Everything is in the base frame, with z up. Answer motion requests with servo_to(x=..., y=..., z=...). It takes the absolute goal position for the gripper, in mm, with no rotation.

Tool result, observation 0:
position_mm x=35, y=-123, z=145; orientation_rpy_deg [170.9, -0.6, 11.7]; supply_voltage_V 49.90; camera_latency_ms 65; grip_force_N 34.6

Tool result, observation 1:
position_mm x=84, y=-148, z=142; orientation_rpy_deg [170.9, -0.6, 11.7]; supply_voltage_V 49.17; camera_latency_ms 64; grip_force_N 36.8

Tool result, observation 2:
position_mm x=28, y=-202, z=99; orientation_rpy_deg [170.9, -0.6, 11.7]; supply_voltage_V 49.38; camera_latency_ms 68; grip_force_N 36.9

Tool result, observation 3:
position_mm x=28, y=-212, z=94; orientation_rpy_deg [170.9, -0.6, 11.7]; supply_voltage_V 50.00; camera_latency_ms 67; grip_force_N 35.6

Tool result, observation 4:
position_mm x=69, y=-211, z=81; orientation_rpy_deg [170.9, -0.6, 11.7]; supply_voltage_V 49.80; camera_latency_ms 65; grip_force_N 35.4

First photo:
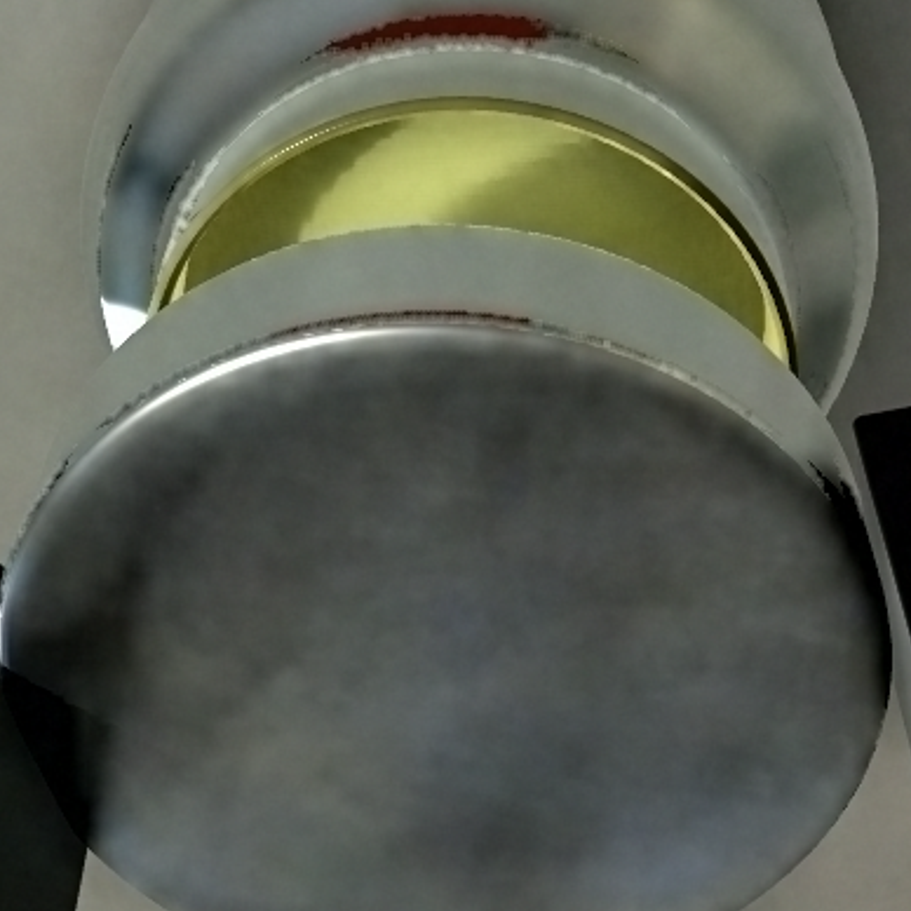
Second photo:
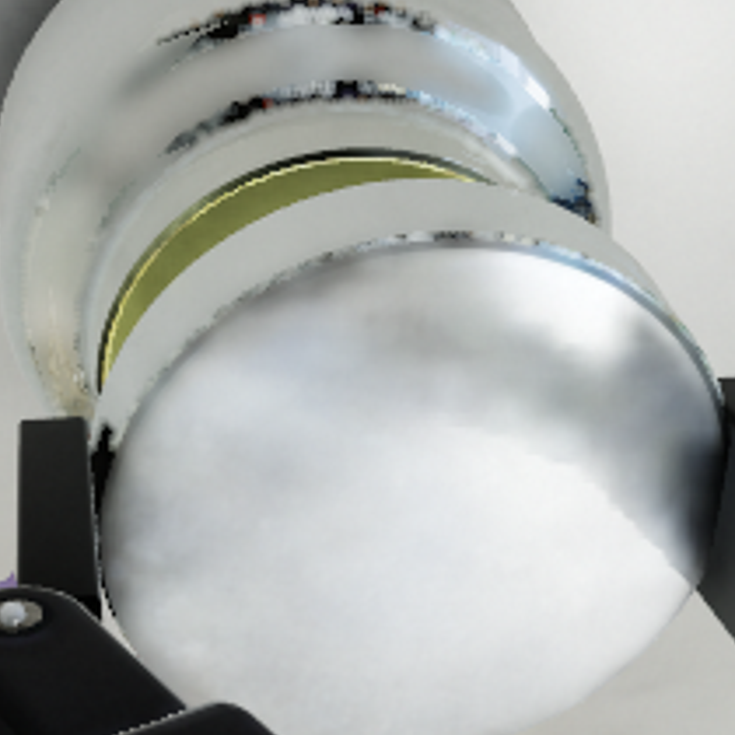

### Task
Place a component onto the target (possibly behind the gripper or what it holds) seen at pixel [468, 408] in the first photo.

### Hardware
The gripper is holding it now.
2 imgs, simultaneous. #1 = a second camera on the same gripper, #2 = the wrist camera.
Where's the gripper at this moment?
x=69, y=-211, z=81
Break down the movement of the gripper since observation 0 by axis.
x=34, y=-88, z=-64
